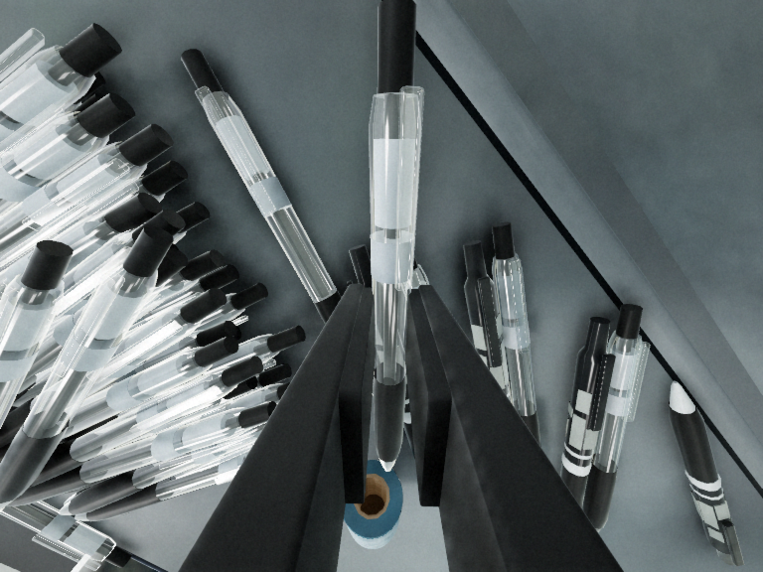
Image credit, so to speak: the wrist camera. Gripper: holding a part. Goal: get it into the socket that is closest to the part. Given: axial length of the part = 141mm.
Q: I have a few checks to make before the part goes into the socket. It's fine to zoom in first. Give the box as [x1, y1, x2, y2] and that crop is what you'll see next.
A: [300, 390, 450, 540]
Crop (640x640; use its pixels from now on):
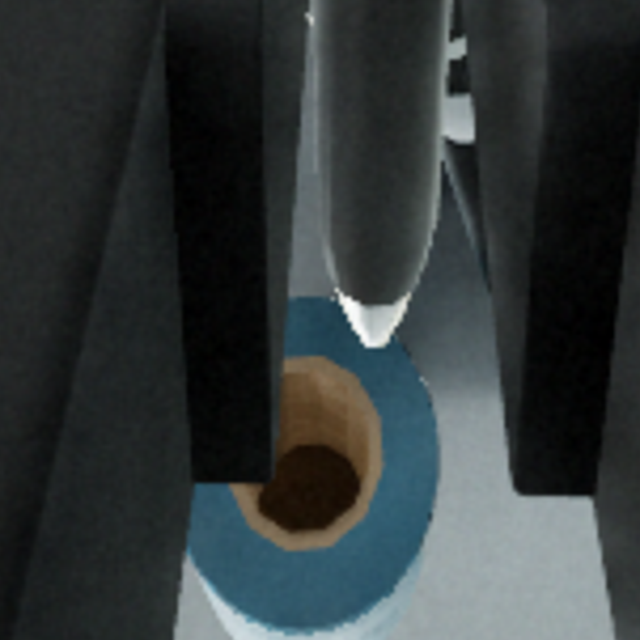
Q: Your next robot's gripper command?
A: Tilt the part's back end 11 deg down in the image, pivoting on its leading end. Shift the part 6.6 mm left and 8.5 mm down in the image. Then guide it straight in.
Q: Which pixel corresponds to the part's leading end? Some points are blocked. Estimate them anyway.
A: [373, 336]
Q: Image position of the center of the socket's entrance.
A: [304, 448]
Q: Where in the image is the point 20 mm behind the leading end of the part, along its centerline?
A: [376, 217]
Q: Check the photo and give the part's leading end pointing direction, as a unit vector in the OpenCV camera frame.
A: [0.00, 0.87, 0.49]
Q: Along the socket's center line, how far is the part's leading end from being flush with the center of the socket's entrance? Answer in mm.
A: Unclear when looking along the axis: probably 0 to 5 mm. A side view would help.
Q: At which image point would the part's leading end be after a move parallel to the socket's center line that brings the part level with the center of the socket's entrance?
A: [373, 342]
